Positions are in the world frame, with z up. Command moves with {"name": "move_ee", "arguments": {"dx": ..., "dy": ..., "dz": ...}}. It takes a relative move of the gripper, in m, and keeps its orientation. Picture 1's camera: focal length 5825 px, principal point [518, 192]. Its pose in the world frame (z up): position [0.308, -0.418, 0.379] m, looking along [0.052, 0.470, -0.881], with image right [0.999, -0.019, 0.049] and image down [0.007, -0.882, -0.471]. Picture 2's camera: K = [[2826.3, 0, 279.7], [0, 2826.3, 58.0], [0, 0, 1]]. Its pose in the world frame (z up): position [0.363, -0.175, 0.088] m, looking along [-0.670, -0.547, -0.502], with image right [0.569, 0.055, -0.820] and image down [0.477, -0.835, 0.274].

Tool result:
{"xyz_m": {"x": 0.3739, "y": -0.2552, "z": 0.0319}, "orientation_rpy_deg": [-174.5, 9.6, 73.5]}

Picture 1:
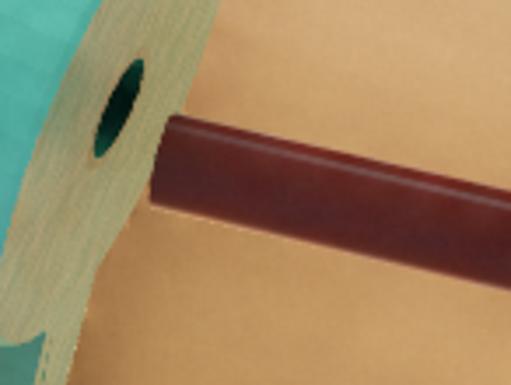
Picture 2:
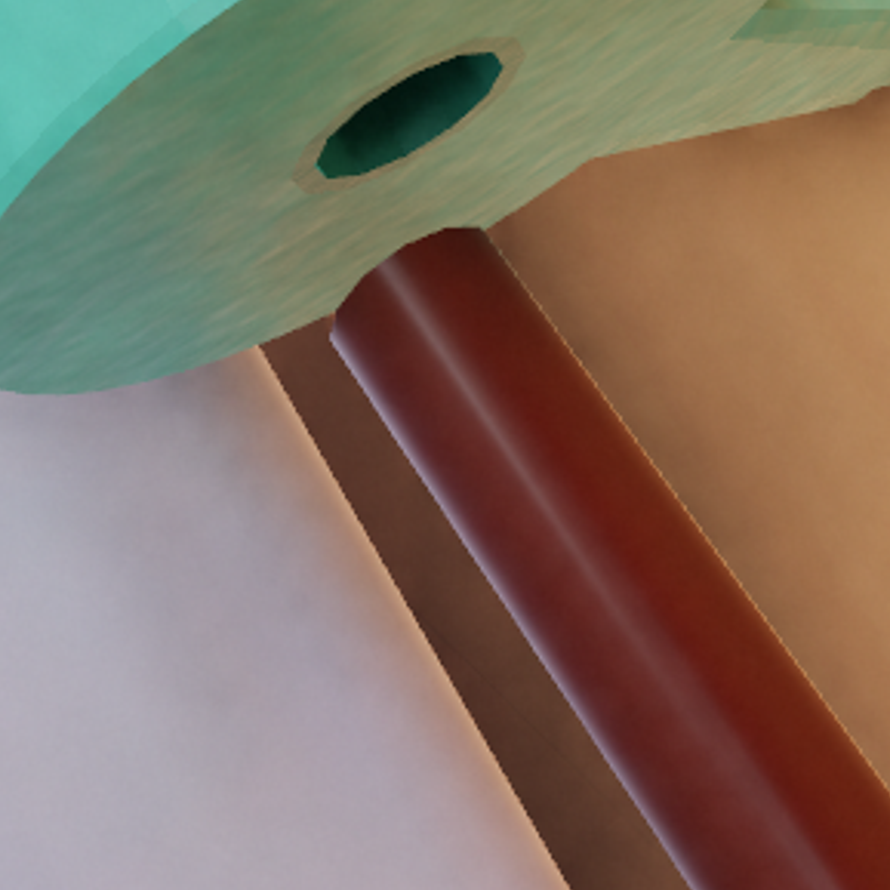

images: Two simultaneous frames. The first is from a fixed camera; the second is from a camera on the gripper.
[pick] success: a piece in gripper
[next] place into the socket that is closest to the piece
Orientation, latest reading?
[-174.5, 9.6, 73.5]
